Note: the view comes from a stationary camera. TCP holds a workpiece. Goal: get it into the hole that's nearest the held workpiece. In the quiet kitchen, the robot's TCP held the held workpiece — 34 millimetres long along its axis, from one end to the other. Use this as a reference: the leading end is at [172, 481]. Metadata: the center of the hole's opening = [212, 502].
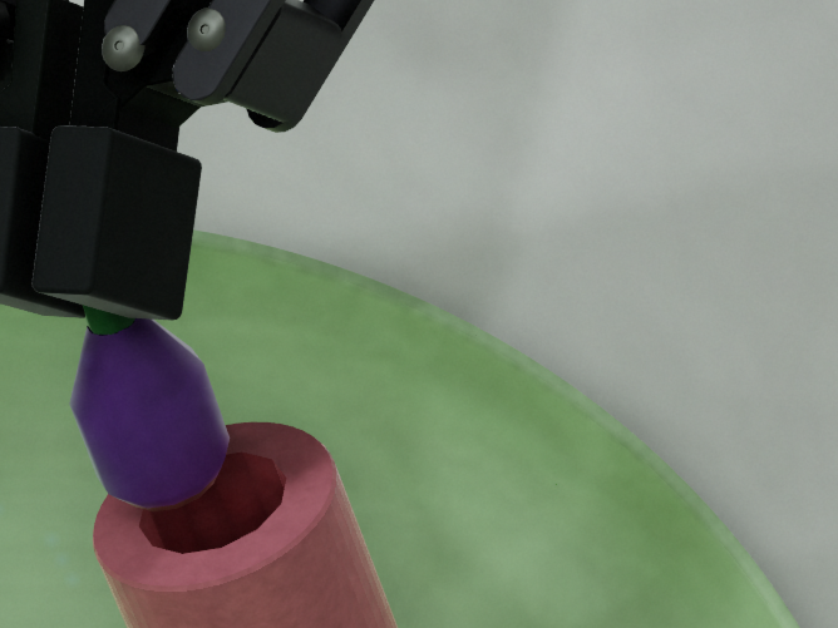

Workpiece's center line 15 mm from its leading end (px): [133, 376]
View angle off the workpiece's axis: 55°
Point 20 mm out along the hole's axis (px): [156, 364]
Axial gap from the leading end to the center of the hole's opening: 0.003 m
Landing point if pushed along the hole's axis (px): [180, 503]
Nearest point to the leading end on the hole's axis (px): [204, 481]

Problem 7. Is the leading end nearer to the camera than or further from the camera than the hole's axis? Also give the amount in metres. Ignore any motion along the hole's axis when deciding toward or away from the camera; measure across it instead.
Further, 0.002 m
